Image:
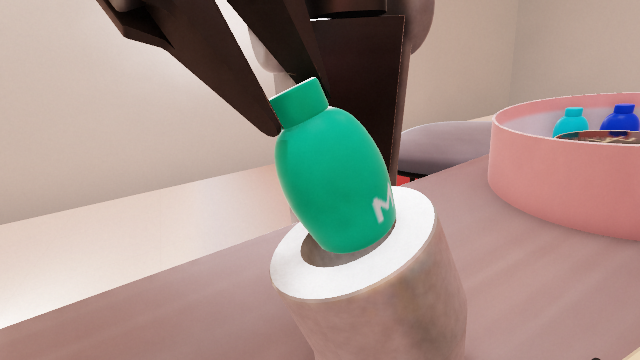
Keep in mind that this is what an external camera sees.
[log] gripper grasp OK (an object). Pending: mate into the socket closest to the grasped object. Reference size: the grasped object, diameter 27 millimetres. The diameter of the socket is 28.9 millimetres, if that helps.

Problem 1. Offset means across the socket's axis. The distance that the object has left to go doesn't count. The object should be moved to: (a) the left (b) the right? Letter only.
a

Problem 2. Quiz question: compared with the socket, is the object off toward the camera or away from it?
Toward it

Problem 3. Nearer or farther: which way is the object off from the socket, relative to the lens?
Nearer

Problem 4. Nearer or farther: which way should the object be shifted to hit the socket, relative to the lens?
Farther
